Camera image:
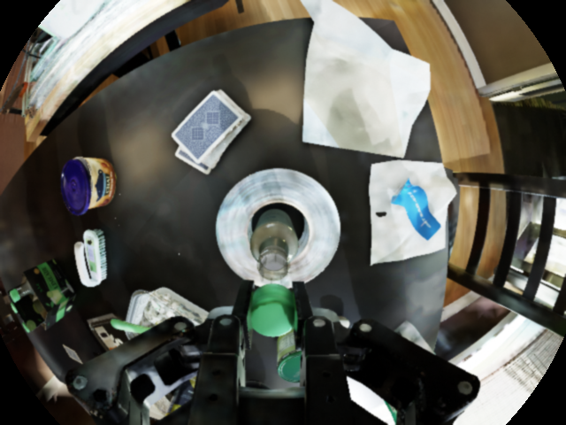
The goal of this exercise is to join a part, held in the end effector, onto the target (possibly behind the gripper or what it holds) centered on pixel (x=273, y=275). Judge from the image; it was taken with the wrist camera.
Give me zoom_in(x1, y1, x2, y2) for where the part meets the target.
zoom_in(220, 230, 320, 330)
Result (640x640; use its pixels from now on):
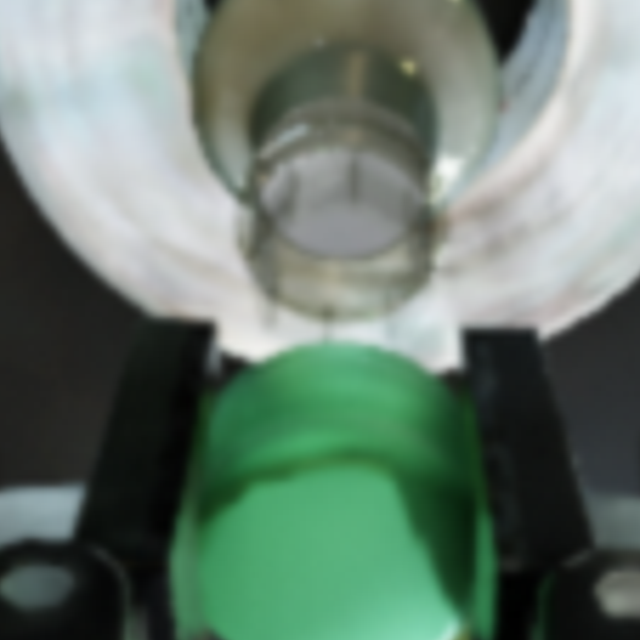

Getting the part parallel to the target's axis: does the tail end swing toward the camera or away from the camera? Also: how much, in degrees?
0.7° toward

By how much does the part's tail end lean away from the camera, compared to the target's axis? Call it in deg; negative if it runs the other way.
+0.7

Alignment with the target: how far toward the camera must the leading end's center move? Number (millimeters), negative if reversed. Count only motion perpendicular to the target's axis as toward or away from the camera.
+6

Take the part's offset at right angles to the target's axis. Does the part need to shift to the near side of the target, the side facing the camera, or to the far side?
near
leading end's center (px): [337, 455]
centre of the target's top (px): [339, 286]
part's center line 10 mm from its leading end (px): [337, 517]
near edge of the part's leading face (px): [340, 338]
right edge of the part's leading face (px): [474, 456]
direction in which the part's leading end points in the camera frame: [-0.04, -0.17, 0.98]
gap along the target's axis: 25 mm
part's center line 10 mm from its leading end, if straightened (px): [336, 516]
